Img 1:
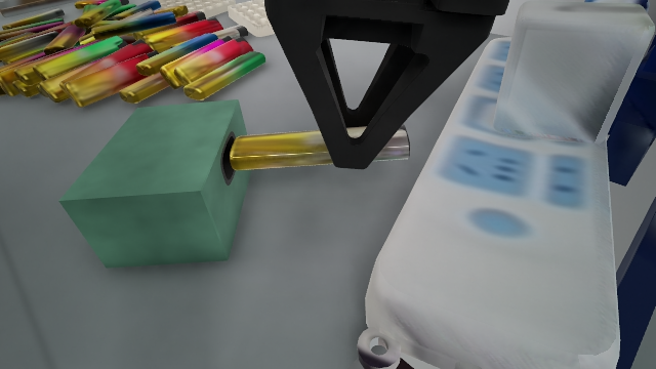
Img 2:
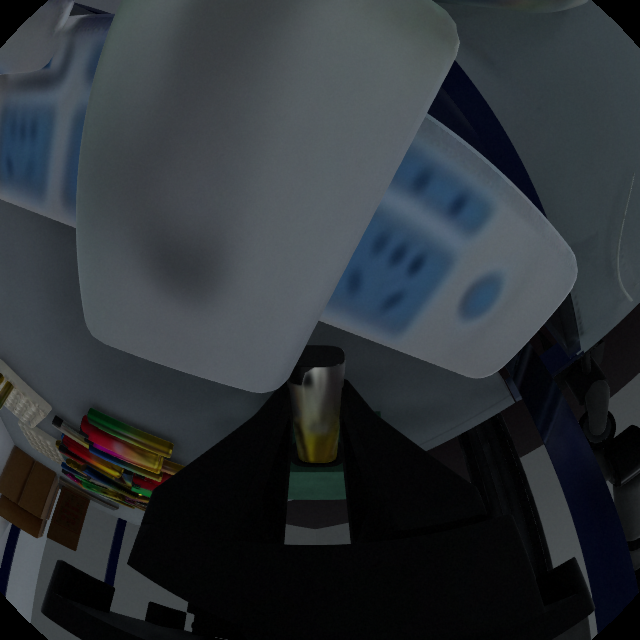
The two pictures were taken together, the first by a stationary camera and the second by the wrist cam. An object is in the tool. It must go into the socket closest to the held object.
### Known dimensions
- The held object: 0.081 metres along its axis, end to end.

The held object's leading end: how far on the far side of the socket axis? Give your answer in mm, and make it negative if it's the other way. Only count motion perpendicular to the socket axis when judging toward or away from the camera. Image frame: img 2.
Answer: -3
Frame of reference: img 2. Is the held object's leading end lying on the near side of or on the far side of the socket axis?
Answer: near side
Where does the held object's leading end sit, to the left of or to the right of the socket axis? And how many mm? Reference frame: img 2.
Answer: 0 mm
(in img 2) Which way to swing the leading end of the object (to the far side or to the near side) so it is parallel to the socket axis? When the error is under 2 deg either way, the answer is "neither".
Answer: neither
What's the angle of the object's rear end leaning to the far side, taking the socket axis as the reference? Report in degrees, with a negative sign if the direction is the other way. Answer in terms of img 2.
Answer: 0
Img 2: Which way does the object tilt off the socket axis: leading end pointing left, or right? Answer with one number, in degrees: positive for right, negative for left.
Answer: -1
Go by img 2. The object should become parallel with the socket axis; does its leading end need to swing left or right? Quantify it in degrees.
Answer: right, 1 deg
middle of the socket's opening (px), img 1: (230, 157)
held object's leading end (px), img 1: (234, 152)
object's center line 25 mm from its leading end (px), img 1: (286, 149)
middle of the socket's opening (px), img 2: (317, 453)
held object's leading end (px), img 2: (317, 455)
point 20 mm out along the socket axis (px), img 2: (316, 436)
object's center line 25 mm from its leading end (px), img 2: (316, 434)
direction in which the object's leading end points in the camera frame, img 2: [0.01, 0.78, 0.62]
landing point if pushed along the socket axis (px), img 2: (317, 457)
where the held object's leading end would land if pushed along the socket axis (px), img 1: (228, 153)
